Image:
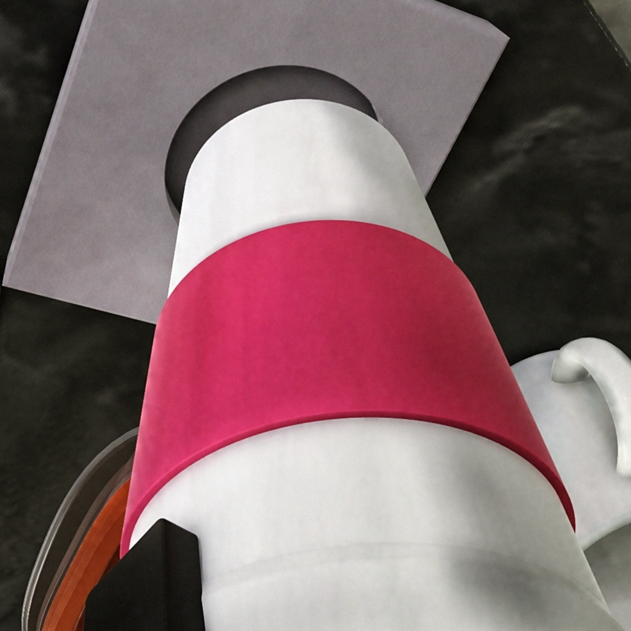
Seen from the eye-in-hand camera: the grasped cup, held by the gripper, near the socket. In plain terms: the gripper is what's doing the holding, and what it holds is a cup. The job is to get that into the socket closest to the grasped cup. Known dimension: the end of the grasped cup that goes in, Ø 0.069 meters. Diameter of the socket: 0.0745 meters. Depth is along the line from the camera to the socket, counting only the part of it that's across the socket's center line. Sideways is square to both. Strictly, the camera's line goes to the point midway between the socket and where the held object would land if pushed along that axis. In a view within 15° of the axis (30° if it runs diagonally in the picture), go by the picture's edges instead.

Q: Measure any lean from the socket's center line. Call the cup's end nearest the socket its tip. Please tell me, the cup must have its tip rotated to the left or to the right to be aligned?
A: To the left.
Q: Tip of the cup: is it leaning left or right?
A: Right.
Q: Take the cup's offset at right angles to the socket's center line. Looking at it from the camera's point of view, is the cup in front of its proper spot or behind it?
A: front
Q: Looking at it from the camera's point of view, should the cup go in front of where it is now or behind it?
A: behind
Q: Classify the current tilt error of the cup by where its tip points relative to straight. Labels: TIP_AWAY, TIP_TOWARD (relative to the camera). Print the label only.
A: TIP_TOWARD
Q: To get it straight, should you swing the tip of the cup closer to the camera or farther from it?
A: farther
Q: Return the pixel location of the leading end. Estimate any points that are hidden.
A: (297, 195)
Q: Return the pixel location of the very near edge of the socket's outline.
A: (239, 74)
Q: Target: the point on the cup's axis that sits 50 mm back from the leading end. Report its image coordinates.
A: (312, 310)
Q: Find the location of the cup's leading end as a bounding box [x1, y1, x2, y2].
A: [185, 97, 410, 280]
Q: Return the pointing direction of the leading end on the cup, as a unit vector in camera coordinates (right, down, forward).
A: [-0.01, -0.60, 0.80]
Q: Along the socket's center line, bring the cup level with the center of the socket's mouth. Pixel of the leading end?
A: (283, 161)
